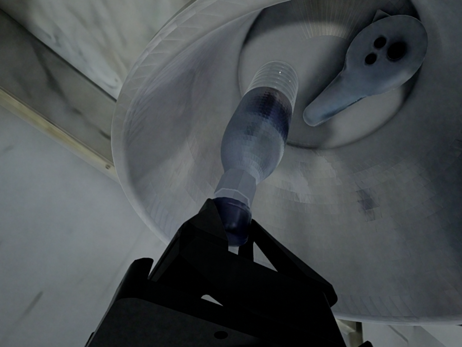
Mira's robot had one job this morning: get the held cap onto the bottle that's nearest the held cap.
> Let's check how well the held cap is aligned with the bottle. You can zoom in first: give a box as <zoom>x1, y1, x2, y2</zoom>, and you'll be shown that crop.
<zoom>190, 140, 290, 240</zoom>
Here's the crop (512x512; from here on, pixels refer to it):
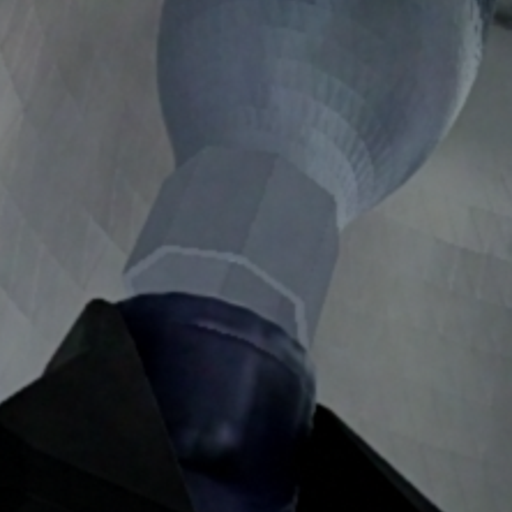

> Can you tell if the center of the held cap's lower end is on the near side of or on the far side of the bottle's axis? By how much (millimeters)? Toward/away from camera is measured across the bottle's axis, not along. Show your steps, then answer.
Leading end at (205, 350), bottle at (215, 313)
Gap along the axis ≈ 2.9 mm
Pushed straight on, it lands at (211, 335)
Its miss has a component of 21.6 px to the far side
Scale that way ≈ 3.98 px/mm
Offset = 21.6 / 3.98 = 5.4 mm
Final answer: 5.4 mm to the far side

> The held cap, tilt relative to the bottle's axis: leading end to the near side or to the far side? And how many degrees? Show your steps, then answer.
If it were straight, the held cap would be seen about 56° from end-on
It's seen about 60° from end-on
Its back end leans 60 - 56 = 4° to the far side, so its leading end points to the near side
Final answer: 4° to the near side

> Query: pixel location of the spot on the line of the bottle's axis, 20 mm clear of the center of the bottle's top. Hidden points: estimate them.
(173, 427)

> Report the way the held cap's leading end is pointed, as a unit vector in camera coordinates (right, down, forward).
[0.22, -0.75, 0.62]
